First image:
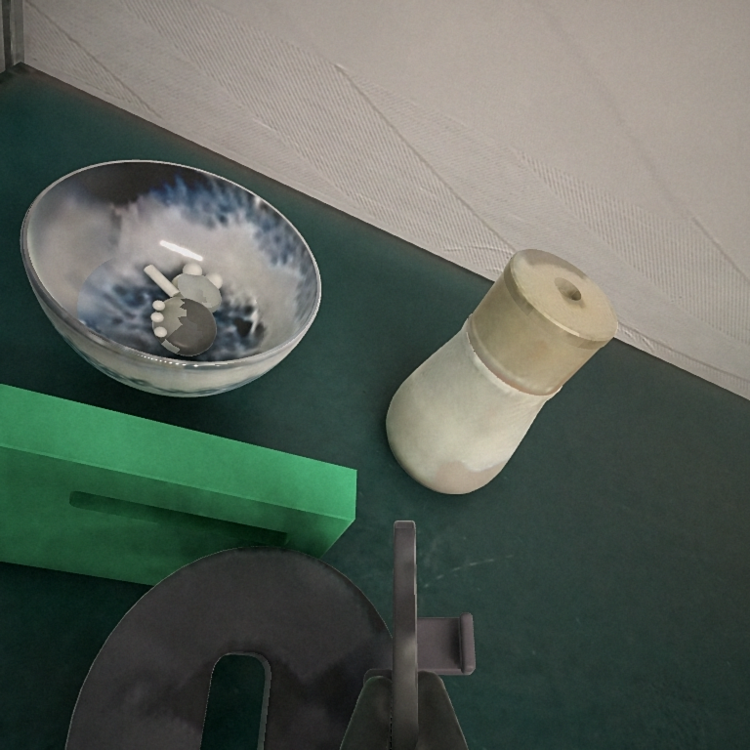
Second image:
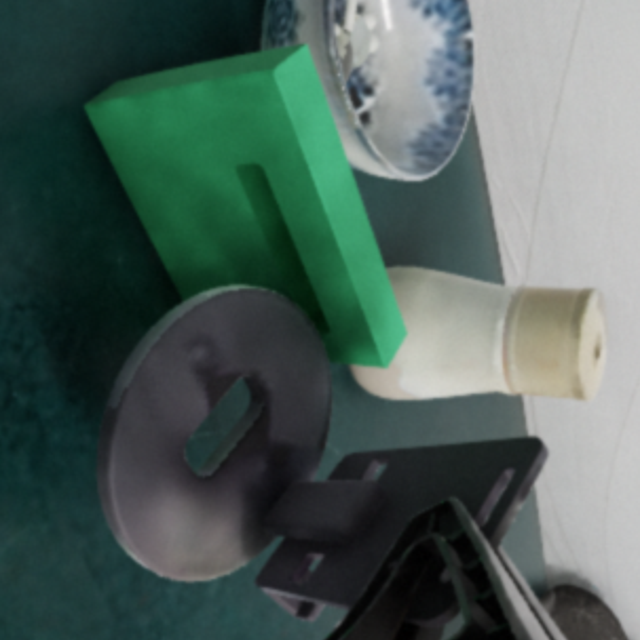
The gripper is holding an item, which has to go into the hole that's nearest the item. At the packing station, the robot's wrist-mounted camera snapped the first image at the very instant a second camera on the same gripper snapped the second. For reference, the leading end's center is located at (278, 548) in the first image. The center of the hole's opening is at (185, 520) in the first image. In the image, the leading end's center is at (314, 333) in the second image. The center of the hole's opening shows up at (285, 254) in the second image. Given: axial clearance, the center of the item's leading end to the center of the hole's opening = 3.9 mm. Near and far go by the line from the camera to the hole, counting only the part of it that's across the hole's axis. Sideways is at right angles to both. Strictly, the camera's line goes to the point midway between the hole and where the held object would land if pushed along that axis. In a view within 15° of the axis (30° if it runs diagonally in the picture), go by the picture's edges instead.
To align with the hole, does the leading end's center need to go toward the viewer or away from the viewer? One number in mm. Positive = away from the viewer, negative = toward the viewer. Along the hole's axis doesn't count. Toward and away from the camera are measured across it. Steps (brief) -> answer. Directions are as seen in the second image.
The second image: leading end at (314, 333), hole at (285, 254)
The first image: leading end at (278, 548), hole at (185, 520)
Let g be the gap along the axis, d the offset away from the second image's camera, and s the offset to the right in the second image
s ≈ 21.4 mm
In the second image it looks 13.4 mm out along the axis: 0.77 g + 0.64 d - 0.04 s = 13.4
In the first image it looks 27.7 mm across the axis (right is positive): 0.63 d + 0.78 s = 27.7
Solving: g = 4.0 mm, d = 17.5 mm
Final answer: -17.5

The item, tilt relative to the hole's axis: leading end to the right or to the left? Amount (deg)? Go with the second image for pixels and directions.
Right, 4°

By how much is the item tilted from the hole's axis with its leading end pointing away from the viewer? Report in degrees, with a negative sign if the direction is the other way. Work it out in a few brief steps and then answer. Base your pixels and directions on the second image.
If it were straight, the item would be seen about 53° from end-on
It's seen about 61° from end-on
Its tail end leans 61 - 53 = 8° away from the viewer, so its leading end points toward the viewer
Final answer: -8

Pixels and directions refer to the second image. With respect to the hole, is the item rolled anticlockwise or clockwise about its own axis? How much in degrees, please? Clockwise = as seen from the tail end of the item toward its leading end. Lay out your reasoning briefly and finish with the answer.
Across its leading end, its midline runs from (301, 307) to (325, 358)
Matched to the hole, that would run from (301, 307) to (326, 358)
So it's rolled about 1° clockwise
Final answer: Clockwise, 1°
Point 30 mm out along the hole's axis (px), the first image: (158, 629)
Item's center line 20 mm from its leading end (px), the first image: (269, 621)
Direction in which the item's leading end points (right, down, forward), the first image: [0.02, -0.84, 0.55]
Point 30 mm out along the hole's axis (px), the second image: (231, 320)
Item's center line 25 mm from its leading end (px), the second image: (266, 390)
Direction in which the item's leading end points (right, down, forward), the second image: [0.51, -0.69, 0.51]
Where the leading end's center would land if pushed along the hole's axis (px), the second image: (319, 325)
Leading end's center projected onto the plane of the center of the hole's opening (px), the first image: (279, 536)

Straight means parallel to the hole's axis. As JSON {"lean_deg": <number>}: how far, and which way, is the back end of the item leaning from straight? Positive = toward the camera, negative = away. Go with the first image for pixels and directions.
{"lean_deg": -9}

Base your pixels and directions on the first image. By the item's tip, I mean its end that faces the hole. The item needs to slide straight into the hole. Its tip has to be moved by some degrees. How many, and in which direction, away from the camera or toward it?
9 degrees, away from the camera.
